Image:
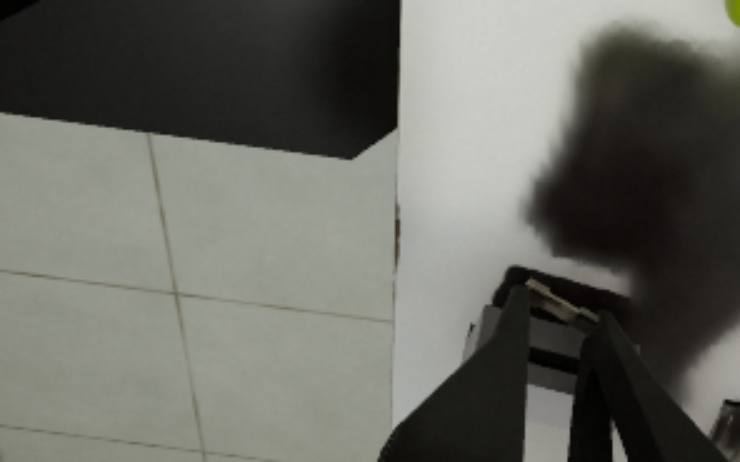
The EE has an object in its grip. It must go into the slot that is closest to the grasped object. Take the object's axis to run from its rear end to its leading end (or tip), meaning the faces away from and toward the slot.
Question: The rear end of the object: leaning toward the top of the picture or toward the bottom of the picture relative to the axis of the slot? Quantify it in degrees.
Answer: 6° down
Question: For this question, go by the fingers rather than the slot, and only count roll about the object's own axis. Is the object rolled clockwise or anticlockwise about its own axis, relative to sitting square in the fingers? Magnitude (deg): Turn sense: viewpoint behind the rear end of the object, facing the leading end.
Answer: 13° clockwise
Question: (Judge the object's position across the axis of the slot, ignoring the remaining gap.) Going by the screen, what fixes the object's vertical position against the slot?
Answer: Bring it lower
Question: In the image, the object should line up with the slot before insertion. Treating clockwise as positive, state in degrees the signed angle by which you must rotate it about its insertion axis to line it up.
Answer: -14°
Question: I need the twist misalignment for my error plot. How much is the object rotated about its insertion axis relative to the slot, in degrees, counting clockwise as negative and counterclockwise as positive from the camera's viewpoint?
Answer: -14°
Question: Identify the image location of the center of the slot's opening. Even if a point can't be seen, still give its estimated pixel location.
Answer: (547, 359)
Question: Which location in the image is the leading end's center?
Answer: (553, 314)
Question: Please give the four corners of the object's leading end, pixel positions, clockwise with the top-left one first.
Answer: (521, 290), (589, 329), (586, 338), (516, 299)
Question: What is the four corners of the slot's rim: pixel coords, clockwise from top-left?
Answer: (512, 342), (584, 361), (583, 375), (509, 356)
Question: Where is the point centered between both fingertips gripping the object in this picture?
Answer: (555, 315)
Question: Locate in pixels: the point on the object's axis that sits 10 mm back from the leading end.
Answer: (564, 301)
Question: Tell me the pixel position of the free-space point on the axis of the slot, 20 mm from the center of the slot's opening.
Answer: (568, 331)
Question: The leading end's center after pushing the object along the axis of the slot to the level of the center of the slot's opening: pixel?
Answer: (533, 344)
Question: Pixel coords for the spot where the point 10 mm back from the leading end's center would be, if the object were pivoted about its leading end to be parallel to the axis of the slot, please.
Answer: (564, 298)
